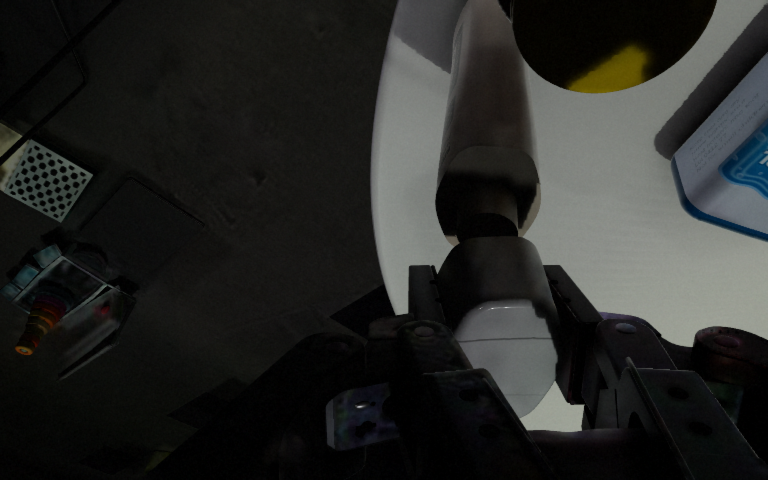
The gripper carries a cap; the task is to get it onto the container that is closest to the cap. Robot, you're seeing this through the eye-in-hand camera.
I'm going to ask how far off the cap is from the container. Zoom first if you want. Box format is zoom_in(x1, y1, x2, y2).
zoom_in(280, 150, 590, 460)
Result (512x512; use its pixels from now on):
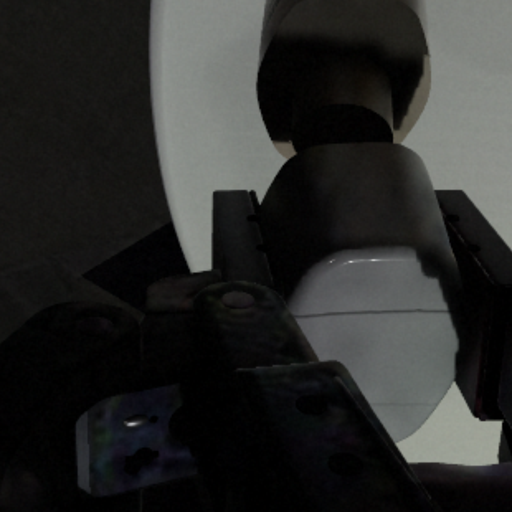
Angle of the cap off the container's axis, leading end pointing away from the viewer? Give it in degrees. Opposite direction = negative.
9
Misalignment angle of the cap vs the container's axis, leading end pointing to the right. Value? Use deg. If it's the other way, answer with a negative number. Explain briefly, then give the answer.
Leading end at (342, 250)
20 mm back along its center line: (364, 344)
If it were straight, that would be at (340, 357)
The difference has a component of 23.7 px to the right
At about 6.75 px/mm, that's 23.7 / 6.75 = 3.5 mm
Its tail end leans asin(3.5 / 20) = 10° that way, so its leading end points to the left
Final answer: -10
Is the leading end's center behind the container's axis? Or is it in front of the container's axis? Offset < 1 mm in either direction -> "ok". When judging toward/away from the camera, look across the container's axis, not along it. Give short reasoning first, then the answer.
Leading end at (342, 250), container at (342, 139)
Gap along the axis ≈ 22.5 mm
Pushed straight on, it lands at (343, 149)
Its miss has a component of 9.9 px away from the viewer
Scale that way ≈ 3.72 px/mm
Offset = 9.9 / 3.72 = 2.7 mm
Final answer: behind
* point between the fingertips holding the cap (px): (332, 245)
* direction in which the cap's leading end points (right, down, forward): [-0.03, -0.62, 0.78]
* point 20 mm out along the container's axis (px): (341, 228)
